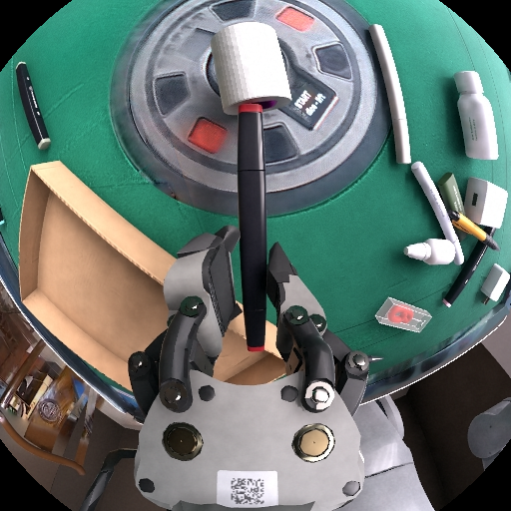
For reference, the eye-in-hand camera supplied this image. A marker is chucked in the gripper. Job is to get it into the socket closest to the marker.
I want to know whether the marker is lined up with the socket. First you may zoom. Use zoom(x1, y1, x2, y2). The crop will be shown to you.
zoom(180, 60, 300, 180)
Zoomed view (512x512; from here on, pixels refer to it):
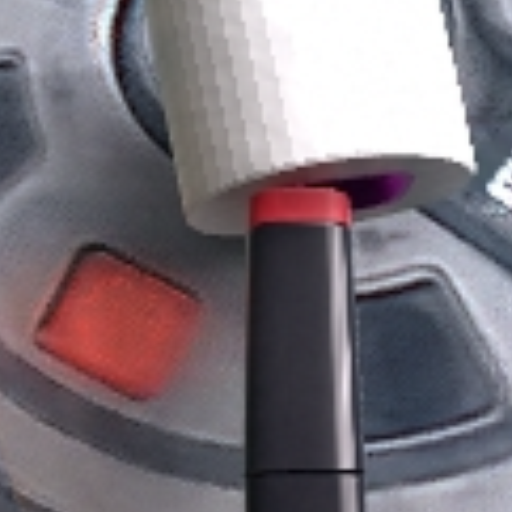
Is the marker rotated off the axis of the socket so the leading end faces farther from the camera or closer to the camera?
Farther
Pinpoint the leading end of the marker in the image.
[297, 200]
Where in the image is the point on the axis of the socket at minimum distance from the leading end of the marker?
[333, 206]
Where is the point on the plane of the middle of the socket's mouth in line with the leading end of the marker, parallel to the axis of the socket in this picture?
[295, 192]
